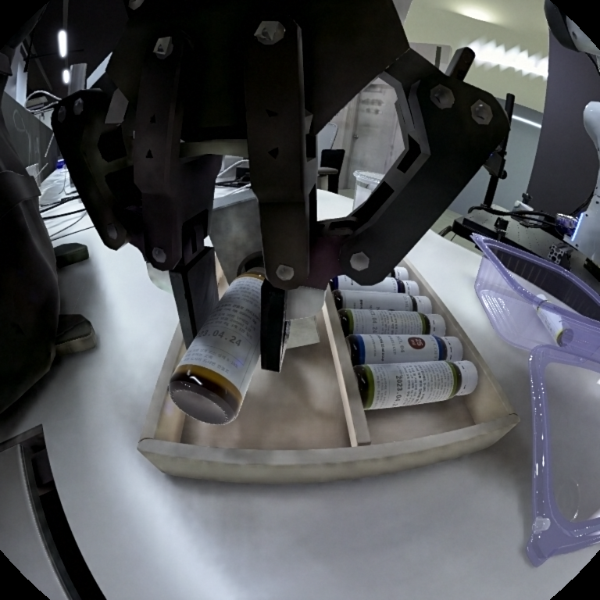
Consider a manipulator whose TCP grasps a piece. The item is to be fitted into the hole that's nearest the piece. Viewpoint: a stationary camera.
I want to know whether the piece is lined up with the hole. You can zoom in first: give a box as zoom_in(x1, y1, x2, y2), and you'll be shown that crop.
zoom_in(130, 230, 350, 450)
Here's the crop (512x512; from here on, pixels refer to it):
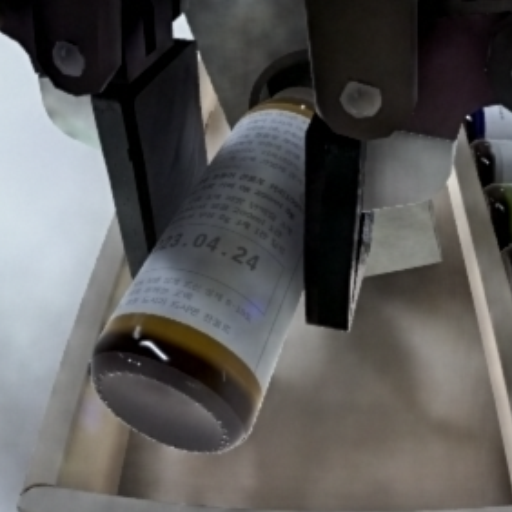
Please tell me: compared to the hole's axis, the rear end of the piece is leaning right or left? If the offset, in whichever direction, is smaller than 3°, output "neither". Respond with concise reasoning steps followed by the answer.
Leading end at [305, 124]
50 mm back along its center line: [214, 300]
If it were straight, that would be at [286, 302]
The difference has a component of 73.2 px left
At about 6.71 px/mm, that's 73.2 / 6.71 = 10.9 mm
Its rear end leans asin(10.9 / 50) = 13° that way, so its leading end points right
=> Left
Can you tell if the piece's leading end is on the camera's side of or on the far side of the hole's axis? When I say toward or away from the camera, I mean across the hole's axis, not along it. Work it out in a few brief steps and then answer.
Leading end at [305, 124], hole at [317, 111]
Gap along the axis ≈ 2.1 mm
Pushed straight in, it lands at [306, 119]
Its miss has a component of 9.3 px away from the camera
Scale that way ≈ 4.08 px/mm
Offset = 9.3 / 4.08 = 2.3 mm
=> Far side
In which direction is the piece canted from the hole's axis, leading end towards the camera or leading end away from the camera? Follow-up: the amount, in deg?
Towards, 3°
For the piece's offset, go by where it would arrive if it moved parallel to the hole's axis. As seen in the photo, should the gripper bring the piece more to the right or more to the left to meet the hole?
It should bring it more to the right.
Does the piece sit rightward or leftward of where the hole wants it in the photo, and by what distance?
Leftward, 2.1 mm
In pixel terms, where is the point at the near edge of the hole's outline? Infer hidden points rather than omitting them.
[323, 58]
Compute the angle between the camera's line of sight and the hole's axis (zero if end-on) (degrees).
30°
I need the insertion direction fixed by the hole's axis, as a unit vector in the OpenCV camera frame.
[-0.06, -0.57, 0.82]
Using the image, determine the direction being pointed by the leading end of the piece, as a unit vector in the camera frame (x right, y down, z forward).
[0.17, -0.57, 0.80]
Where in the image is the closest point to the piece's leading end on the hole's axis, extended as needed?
[316, 116]
